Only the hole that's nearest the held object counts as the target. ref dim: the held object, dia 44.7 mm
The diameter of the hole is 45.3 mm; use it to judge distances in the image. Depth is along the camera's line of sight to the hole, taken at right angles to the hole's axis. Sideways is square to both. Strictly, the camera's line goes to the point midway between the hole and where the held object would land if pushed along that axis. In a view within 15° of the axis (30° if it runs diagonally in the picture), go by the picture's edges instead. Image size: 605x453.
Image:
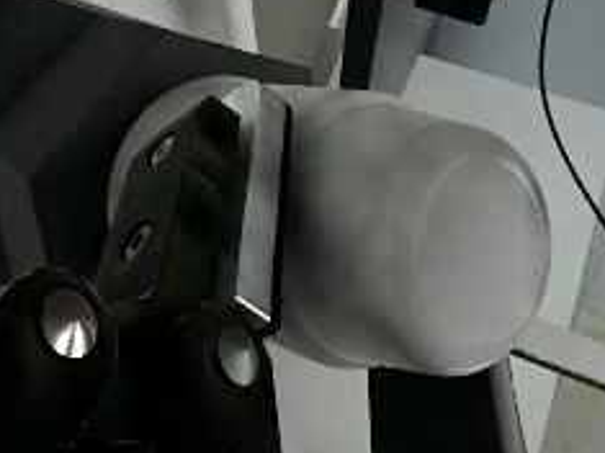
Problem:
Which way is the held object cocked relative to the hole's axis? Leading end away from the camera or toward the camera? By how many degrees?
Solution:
Away, 7°
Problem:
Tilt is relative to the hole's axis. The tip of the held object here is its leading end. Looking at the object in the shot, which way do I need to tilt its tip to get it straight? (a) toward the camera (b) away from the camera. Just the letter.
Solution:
a
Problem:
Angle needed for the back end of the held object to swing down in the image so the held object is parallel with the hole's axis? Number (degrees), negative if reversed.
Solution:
7
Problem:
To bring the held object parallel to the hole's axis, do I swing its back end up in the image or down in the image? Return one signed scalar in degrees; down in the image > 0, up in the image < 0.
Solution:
7
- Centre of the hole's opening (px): (202, 204)
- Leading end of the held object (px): (218, 193)
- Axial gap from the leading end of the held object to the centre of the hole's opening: 4 mm
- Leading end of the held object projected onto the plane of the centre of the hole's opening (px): (208, 188)
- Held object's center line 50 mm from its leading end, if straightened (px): (391, 284)
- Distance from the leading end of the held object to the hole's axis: 3 mm
